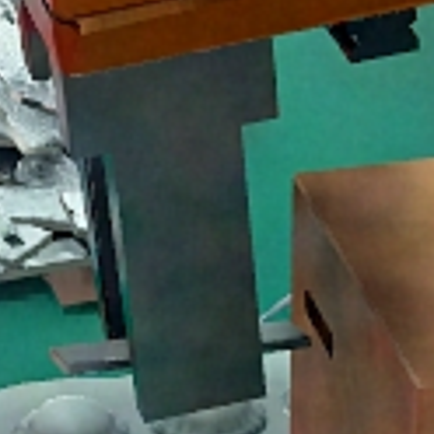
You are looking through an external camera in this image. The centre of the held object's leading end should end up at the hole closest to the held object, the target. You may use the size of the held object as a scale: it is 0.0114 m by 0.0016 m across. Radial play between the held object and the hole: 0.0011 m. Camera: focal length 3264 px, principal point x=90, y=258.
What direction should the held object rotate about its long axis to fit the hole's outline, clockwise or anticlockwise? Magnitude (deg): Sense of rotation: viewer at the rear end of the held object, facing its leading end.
Clockwise, 17 degrees
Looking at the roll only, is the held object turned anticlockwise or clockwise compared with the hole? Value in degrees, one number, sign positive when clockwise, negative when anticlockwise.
-17
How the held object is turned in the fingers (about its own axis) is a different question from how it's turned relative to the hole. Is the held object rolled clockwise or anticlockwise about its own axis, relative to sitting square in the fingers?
Anticlockwise
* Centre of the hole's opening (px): x=319, y=323
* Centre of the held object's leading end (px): x=299, y=333
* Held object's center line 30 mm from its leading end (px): x=72, y=359
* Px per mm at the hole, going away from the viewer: 1.8
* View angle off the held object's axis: 76 degrees
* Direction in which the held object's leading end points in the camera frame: [0.98, -0.11, 0.18]
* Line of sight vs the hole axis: 76 degrees
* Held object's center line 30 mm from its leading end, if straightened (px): x=72, y=360
